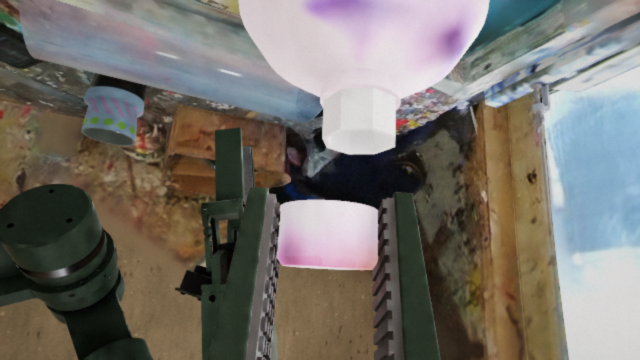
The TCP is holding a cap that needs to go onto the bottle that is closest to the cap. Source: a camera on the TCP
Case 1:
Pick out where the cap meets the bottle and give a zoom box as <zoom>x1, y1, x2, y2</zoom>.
<zoom>190, 70, 450, 330</zoom>
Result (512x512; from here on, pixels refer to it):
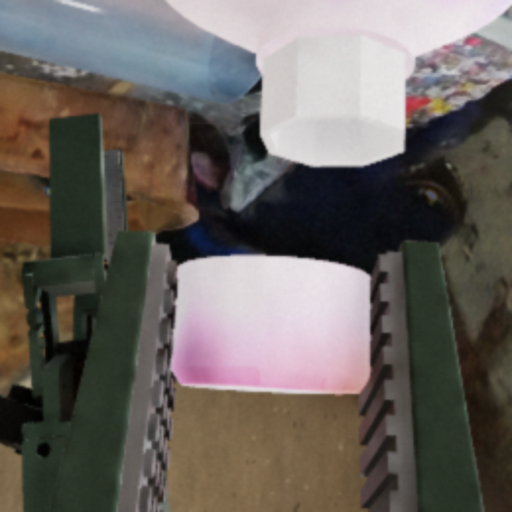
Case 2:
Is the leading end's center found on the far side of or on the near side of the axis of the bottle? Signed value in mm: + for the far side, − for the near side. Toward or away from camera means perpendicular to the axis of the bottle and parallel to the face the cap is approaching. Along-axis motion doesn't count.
-0.5
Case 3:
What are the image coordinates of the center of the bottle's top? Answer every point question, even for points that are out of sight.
[332, 142]
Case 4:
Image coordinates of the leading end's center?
[273, 275]
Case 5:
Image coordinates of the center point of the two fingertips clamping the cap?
[273, 296]
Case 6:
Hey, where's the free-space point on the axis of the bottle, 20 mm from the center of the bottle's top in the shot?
[329, 273]
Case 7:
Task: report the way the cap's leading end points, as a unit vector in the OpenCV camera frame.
[0.05, -0.96, 0.26]
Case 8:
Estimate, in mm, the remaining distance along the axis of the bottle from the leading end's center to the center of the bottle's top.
20.7 mm
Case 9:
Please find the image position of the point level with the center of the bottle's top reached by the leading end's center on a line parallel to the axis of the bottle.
[280, 139]
